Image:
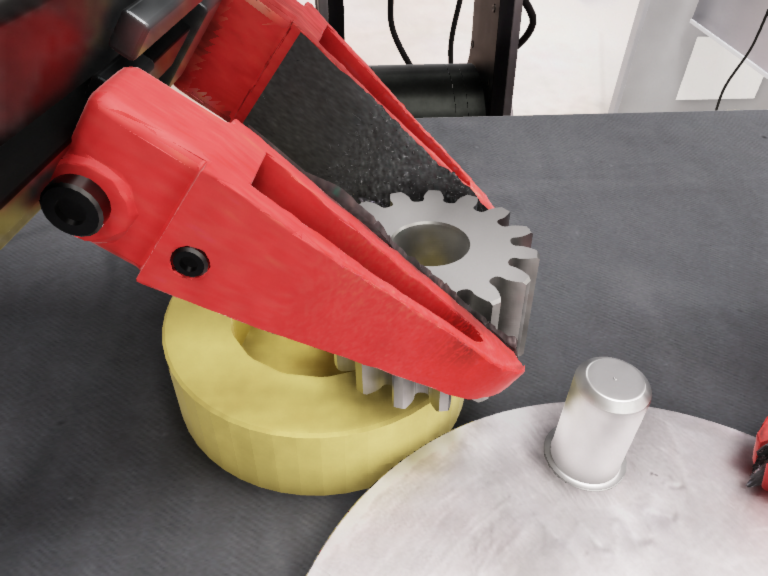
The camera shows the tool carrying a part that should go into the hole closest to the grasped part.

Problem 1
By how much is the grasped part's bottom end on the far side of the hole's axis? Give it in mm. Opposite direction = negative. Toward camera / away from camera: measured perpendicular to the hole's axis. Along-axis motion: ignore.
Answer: -13.0
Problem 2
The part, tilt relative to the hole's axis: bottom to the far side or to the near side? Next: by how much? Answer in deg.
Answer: 3° to the near side
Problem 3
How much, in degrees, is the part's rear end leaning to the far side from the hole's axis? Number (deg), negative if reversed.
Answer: 3
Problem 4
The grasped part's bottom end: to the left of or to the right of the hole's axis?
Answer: right
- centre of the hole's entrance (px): (321, 308)
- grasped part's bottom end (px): (426, 339)
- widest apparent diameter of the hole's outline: 180 px
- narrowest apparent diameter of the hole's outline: 122 px
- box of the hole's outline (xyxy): [230, 253, 410, 375]
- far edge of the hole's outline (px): (327, 253)
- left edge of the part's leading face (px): (330, 340)
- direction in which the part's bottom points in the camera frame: [0.01, 0.79, 0.62]
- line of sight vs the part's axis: 47°
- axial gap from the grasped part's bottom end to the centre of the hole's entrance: 3.3 mm
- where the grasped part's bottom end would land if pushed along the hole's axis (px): (425, 349)
